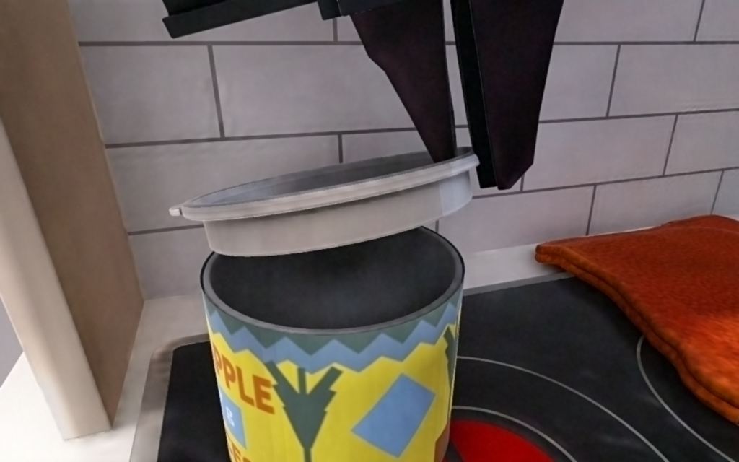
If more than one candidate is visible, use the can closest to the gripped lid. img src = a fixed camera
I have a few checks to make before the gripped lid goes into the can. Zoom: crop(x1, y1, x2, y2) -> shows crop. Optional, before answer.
crop(90, 12, 540, 462)
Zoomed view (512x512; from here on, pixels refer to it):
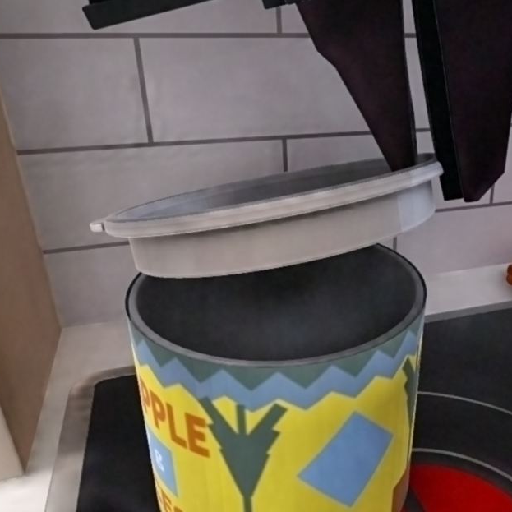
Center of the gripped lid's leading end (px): (286,232)
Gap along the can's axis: 12.8 mm
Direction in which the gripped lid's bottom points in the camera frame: [0.18, 0.96, 0.21]
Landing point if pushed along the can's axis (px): (288,289)
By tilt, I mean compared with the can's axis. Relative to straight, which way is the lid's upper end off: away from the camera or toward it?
Its upper end is off away from the camera.
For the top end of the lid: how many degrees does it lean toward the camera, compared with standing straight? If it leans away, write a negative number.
-12°
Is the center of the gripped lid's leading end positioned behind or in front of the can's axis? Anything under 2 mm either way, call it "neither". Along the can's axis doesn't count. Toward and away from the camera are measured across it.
In front
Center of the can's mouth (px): (278,279)
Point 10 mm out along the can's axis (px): (277,236)
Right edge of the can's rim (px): (412,275)
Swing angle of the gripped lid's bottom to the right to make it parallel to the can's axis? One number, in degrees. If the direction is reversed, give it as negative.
-9
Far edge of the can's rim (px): (278,230)
